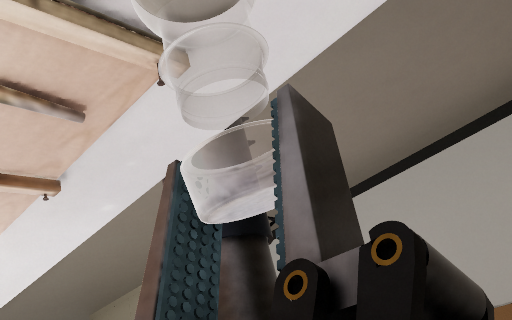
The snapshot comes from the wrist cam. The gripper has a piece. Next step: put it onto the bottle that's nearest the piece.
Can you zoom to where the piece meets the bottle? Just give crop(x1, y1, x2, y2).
crop(120, 30, 320, 230)
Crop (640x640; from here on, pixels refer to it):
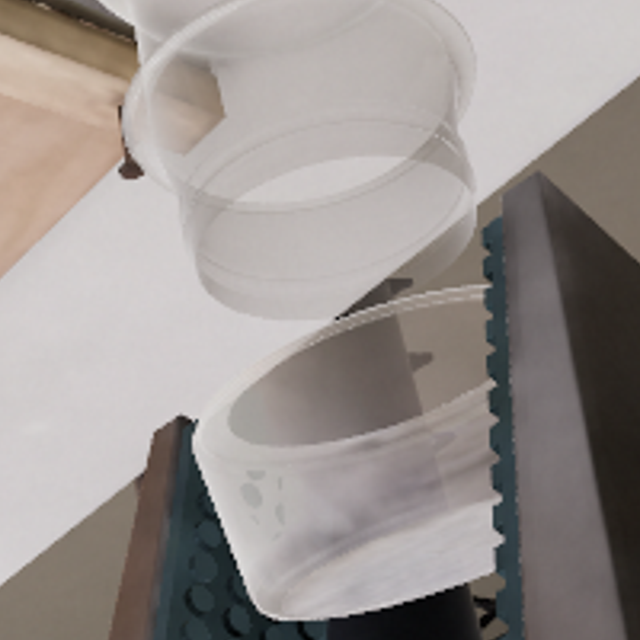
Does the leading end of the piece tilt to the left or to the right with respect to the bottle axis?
Left
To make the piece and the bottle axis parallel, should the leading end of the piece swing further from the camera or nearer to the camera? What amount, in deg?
7 degrees further
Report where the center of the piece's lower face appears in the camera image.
x=382, y=379
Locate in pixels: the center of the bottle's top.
x=333, y=222
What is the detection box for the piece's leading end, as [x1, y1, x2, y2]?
[189, 280, 568, 462]
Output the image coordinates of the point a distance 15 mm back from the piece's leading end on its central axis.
x=427, y=508
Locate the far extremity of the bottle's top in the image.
x=352, y=295
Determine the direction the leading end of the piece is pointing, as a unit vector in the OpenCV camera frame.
[-0.32, -0.90, 0.29]
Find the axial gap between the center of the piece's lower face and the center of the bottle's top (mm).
21
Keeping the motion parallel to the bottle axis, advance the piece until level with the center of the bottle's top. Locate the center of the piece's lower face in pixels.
x=341, y=218
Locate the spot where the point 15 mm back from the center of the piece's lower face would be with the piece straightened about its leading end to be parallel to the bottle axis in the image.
x=415, y=506
